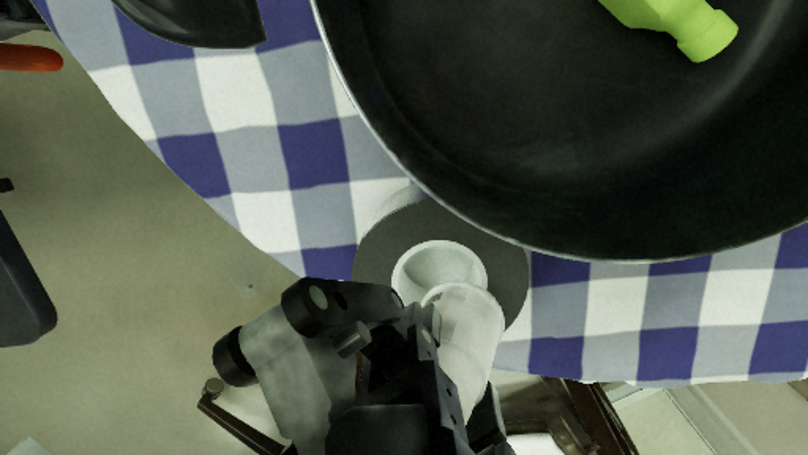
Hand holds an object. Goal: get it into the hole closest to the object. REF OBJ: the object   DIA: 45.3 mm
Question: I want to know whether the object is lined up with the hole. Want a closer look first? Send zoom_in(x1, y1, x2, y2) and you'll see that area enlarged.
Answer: zoom_in(350, 200, 570, 420)
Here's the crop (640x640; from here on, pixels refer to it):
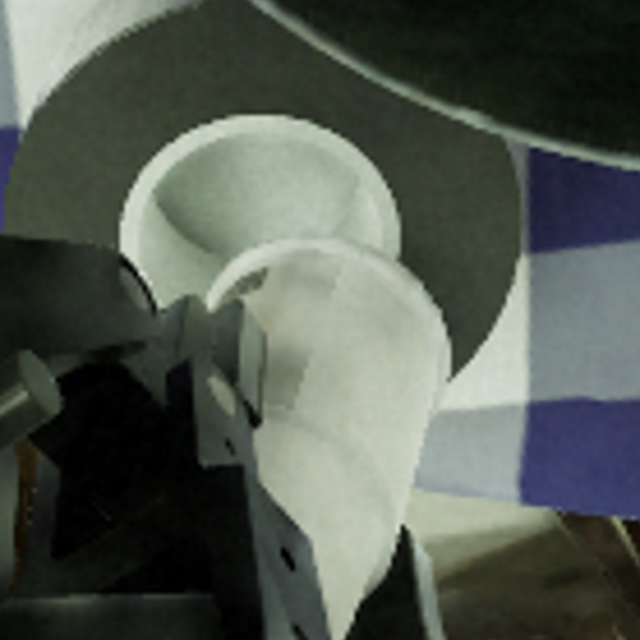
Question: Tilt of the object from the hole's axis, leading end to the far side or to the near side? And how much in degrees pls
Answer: 6 degrees to the far side
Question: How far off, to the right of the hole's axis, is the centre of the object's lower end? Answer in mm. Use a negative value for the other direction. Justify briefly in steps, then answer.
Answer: Leading end at (322, 345), hole at (259, 243)
Gap along the axis ≈ 28.2 mm
Pushed straight in, it lands at (310, 267)
Its miss has a component of 49.0 px right
Scale that way ≈ 4.89 px/mm
Offset = 49.0 / 4.89 = 10.0 mm
=> +10.0
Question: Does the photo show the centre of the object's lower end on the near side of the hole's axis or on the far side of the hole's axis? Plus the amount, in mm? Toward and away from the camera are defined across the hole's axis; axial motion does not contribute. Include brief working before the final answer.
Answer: Leading end at (322, 345), hole at (259, 243)
Gap along the axis ≈ 28.2 mm
Pushed straight in, it lands at (310, 267)
Its miss has a component of 28.6 px to the far side
Scale that way ≈ 4.3 px/mm
Offset = 28.6 / 4.3 = 6.7 mm
=> 6.7 mm to the far side
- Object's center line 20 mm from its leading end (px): (302, 403)
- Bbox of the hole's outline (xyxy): [138, 132, 380, 346]
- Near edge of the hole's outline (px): (245, 133)
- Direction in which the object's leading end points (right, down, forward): [0.30, -0.27, 0.92]
